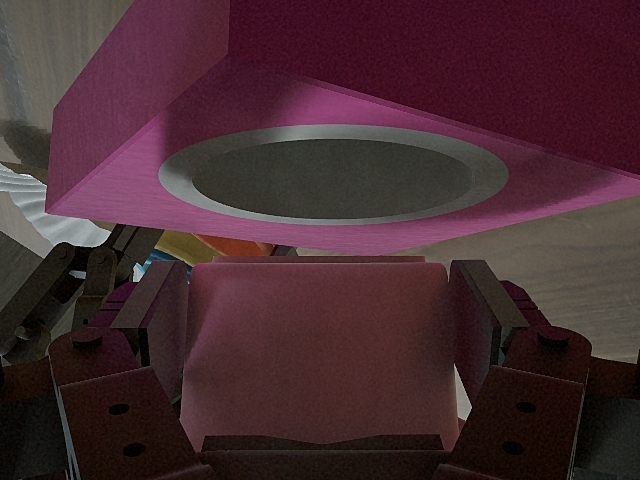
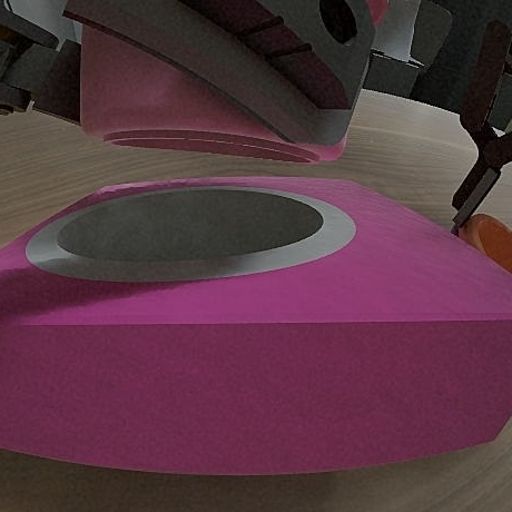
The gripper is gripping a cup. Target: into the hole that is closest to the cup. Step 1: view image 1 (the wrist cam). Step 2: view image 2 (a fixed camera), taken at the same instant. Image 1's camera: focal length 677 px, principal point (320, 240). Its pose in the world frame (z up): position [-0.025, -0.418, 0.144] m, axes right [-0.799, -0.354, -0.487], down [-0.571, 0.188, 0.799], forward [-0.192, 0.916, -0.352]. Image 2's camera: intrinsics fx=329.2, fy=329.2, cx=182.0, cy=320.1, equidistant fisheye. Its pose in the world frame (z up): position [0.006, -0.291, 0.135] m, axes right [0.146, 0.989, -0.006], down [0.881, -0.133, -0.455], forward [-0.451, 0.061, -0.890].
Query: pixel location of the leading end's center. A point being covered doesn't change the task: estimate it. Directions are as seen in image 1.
(319, 256)
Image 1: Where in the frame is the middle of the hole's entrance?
(332, 187)
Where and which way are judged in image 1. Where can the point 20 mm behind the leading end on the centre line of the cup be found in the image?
(319, 343)
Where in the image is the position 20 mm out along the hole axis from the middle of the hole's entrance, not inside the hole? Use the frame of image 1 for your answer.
(332, 274)
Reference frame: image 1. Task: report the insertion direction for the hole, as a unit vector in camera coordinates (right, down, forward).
[0.00, -0.98, 0.20]
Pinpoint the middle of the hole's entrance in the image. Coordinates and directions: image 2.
(188, 212)
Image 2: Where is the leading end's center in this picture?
(211, 148)
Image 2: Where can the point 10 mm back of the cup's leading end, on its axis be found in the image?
(214, 107)
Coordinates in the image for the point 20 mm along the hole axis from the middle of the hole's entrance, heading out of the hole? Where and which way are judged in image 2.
(181, 129)
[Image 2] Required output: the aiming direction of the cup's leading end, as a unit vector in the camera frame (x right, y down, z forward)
[-0.07, 0.89, 0.45]
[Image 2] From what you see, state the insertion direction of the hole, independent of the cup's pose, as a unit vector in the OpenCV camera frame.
[0.08, 0.84, 0.53]
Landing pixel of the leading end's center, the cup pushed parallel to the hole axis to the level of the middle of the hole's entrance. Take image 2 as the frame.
(214, 210)
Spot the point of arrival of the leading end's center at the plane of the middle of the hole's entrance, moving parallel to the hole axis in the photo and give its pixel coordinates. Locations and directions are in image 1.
(319, 193)
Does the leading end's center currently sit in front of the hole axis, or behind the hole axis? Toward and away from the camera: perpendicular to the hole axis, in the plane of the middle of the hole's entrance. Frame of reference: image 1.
Behind
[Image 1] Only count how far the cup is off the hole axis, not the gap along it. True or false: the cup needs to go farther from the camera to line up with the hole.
False
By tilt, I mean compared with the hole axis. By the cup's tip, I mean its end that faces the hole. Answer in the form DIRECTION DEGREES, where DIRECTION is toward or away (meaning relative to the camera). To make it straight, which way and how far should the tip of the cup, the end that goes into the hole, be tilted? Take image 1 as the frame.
away 10
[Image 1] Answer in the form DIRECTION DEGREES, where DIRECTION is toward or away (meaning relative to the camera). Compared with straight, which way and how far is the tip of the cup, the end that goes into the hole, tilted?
toward 10
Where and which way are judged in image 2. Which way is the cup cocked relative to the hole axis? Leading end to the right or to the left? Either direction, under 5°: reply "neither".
Left
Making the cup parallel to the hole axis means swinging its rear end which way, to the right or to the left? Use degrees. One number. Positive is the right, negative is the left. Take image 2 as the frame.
-9
